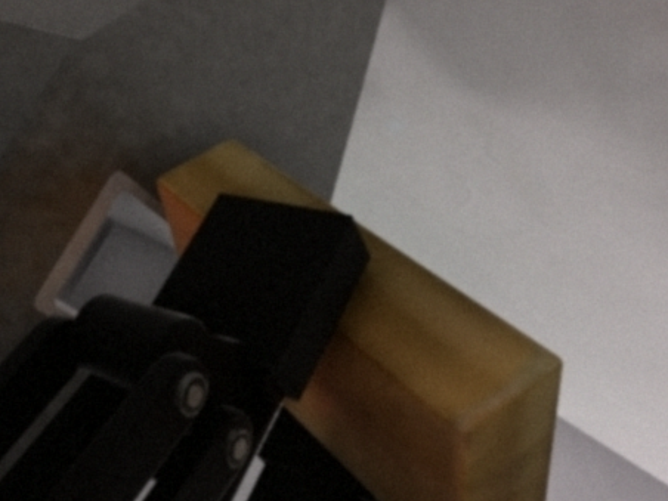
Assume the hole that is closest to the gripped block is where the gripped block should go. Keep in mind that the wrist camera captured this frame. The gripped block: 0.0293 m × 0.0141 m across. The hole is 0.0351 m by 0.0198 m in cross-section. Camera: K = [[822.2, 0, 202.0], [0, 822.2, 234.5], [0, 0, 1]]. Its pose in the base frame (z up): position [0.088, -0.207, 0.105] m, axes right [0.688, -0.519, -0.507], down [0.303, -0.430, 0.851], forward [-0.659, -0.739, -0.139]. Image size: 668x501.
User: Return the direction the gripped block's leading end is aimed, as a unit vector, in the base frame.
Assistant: [-0.97, -0.05, -0.22]

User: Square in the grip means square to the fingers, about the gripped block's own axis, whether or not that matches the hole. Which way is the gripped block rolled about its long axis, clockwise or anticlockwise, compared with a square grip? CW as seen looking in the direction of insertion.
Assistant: Clockwise

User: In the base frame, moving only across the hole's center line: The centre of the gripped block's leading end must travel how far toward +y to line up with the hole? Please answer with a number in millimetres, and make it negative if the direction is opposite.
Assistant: -1.9

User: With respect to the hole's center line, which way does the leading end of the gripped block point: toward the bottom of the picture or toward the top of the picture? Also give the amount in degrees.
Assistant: 12 deg up

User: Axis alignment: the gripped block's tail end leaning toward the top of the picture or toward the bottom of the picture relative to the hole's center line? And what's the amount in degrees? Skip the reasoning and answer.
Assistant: 12 deg down

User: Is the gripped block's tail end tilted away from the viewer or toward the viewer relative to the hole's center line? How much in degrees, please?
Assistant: 5 deg toward

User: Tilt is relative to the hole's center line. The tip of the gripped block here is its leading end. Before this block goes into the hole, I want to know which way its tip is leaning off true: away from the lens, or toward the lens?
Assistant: Away from the lens

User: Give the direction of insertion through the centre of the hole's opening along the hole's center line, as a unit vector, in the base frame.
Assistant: [-1.00, 0.00, 0.00]

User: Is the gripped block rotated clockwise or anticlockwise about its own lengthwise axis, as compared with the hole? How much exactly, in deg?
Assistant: 28 deg clockwise

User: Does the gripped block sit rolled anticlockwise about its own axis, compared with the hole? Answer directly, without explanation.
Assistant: No

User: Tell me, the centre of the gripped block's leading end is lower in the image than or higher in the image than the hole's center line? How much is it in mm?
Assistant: 12.4 mm higher
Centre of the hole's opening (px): (155, 290)
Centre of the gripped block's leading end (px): (211, 231)
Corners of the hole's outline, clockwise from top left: (122, 187), (238, 279), (182, 376), (51, 303)
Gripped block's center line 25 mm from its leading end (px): (310, 314)
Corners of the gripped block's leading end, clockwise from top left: (152, 177), (232, 134), (261, 276), (193, 317)
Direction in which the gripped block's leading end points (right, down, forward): [-0.53, -0.46, 0.71]
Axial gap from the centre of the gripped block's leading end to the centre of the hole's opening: 5.6 mm
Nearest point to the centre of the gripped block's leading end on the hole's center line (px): (178, 302)
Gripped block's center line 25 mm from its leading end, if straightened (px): (337, 285)
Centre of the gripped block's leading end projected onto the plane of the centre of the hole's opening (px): (187, 220)
